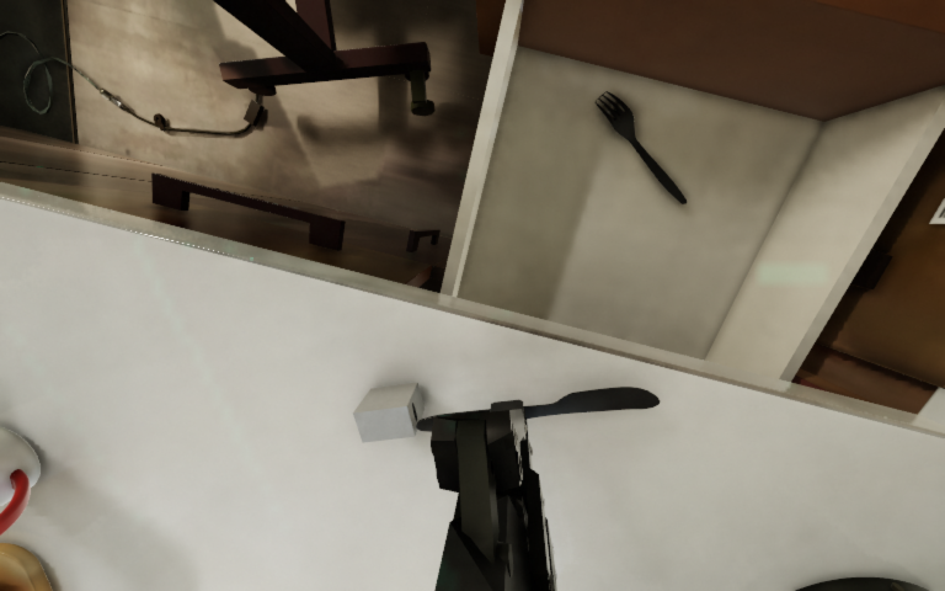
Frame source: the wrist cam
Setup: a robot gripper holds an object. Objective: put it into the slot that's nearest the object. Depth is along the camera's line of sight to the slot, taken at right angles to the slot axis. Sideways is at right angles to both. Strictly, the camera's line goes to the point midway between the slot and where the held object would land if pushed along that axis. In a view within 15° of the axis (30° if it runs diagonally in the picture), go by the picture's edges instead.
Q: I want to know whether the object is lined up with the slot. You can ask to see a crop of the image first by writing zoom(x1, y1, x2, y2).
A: zoom(330, 370, 460, 500)
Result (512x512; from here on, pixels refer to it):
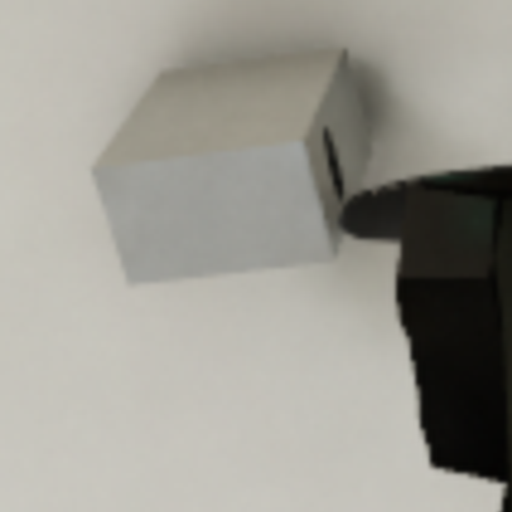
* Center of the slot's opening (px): (333, 164)
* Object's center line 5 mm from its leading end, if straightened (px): (368, 216)
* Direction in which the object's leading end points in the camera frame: [-0.98, 0.17, 0.10]
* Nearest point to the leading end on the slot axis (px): (347, 163)
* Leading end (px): (340, 220)
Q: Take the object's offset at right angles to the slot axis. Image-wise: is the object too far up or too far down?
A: Too far down
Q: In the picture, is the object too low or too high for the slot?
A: It's too low in the picture.
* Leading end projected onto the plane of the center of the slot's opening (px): (326, 221)
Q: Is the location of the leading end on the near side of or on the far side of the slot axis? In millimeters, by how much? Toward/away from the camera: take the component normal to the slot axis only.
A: Can't tell exactly from this view: probably between 8.0 mm to the near side and 3.0 mm to the far side. I'd look again from closer, or from another side.
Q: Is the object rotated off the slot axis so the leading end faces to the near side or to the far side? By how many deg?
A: 0 degrees
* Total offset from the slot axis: 10.3 mm
